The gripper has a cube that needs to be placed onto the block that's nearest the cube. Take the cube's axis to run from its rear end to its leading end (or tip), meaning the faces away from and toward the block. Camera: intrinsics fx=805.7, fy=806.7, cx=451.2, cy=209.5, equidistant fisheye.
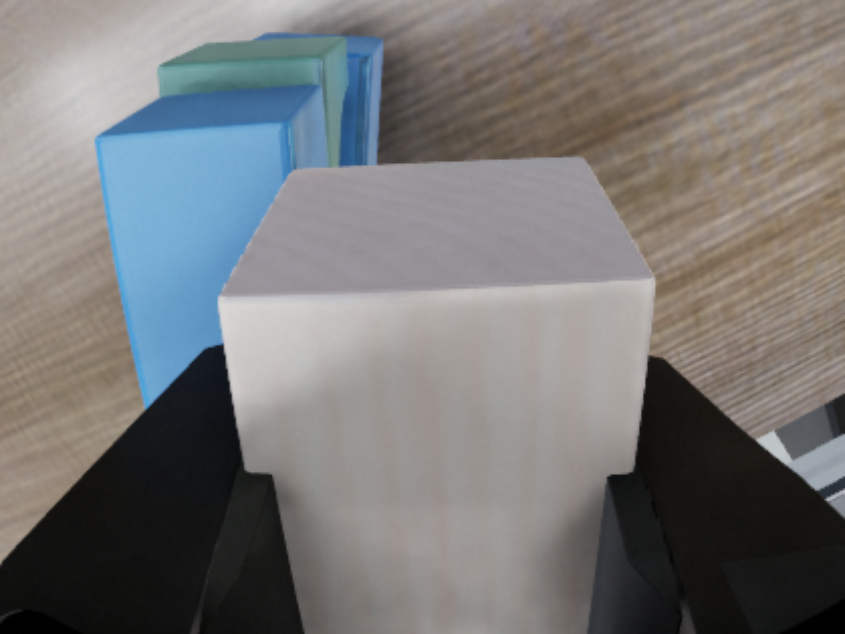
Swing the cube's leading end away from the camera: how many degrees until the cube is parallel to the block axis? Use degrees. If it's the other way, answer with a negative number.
1.1
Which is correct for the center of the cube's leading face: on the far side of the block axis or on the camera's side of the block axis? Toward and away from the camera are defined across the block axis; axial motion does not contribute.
camera's side
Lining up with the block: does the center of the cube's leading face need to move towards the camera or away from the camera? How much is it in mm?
13 mm away
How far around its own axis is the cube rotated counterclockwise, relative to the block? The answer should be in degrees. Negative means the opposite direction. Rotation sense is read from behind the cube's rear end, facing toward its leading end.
-1.2
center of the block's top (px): (214, 332)
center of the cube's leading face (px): (441, 414)
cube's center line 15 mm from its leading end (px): (442, 500)
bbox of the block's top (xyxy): [88, 121, 333, 496]
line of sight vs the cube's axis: 34.6 degrees
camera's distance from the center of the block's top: 12.2 cm
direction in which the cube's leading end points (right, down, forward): [-0.02, -0.34, 0.94]
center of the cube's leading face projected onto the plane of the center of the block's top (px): (440, 311)
